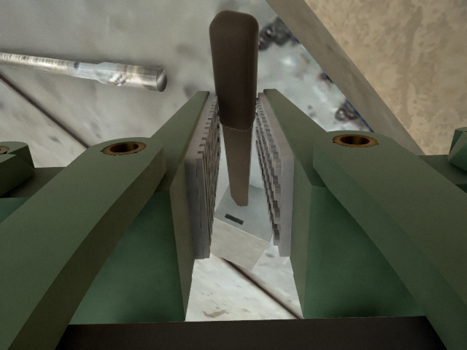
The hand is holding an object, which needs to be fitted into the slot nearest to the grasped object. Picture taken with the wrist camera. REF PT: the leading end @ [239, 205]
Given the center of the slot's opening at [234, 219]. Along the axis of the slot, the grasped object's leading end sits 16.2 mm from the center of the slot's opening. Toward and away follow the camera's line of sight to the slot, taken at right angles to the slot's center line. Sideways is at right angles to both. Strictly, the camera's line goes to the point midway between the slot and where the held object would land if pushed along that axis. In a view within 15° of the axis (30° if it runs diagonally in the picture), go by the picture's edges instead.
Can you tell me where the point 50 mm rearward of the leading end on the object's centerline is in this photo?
[238, 158]
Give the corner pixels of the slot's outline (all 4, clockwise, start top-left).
[226, 213], [243, 221], [242, 225], [224, 217]
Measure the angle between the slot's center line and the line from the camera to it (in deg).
35 degrees
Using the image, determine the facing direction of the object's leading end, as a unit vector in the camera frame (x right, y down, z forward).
[0.03, 0.51, 0.86]
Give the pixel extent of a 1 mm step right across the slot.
1.6
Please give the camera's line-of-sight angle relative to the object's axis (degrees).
26 degrees
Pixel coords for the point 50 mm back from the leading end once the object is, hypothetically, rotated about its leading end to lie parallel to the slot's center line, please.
[265, 147]
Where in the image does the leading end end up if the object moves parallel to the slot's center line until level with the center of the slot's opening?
[233, 219]
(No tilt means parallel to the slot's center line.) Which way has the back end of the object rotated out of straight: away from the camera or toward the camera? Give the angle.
Toward the camera, 15°
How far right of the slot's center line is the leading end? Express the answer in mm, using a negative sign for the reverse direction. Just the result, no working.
-0.4
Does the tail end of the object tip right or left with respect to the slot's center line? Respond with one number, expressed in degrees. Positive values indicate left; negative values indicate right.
11
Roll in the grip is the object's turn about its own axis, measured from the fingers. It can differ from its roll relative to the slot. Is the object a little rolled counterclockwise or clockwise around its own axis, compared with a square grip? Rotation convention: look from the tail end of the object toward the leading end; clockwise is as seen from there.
Clockwise
